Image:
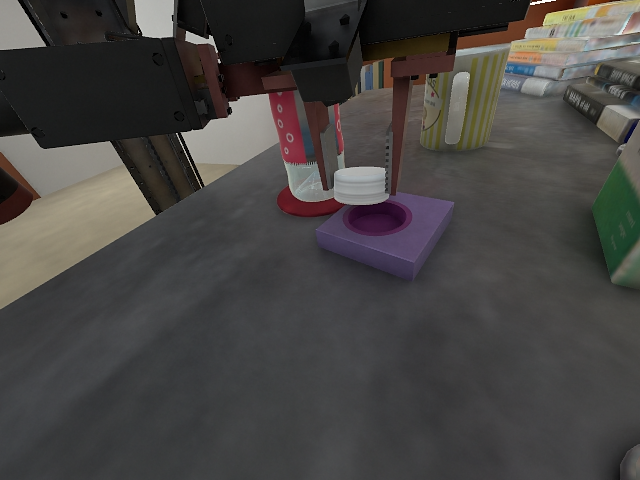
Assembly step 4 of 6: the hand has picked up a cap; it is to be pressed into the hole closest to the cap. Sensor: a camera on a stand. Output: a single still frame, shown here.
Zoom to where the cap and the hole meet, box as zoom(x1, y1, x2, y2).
zoom(290, 160, 440, 310)
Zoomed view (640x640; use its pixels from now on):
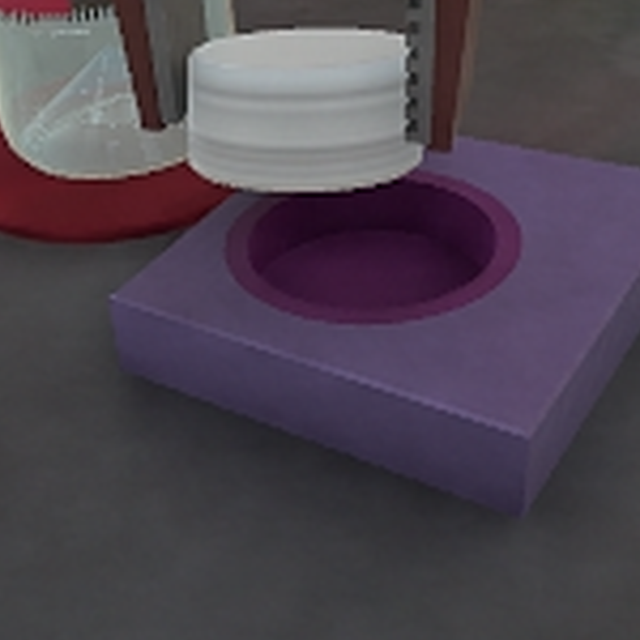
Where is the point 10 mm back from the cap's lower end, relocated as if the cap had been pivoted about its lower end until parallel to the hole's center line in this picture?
[301, 106]
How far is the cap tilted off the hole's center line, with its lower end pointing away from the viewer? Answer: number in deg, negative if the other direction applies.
-12.5
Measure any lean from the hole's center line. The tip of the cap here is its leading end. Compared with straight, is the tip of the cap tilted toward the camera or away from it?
The tip is tilted 12.5° toward the camera.
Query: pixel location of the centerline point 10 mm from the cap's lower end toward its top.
[304, 101]
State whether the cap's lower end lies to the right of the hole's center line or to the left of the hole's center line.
left
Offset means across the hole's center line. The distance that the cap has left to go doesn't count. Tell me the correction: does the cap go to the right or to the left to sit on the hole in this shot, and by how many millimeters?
To the right, 10.6 millimeters
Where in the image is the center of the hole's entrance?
[368, 238]
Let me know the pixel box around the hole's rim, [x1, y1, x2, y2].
[246, 178, 497, 309]
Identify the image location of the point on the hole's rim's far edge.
[364, 178]
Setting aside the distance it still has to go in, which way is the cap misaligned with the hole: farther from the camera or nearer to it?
Farther
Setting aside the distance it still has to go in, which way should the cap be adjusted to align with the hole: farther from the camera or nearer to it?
Nearer
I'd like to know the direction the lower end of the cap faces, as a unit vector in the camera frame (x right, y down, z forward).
[0.06, 0.91, 0.42]
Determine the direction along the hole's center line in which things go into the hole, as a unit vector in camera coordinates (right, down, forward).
[0.14, 0.79, 0.59]
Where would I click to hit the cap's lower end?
[303, 159]
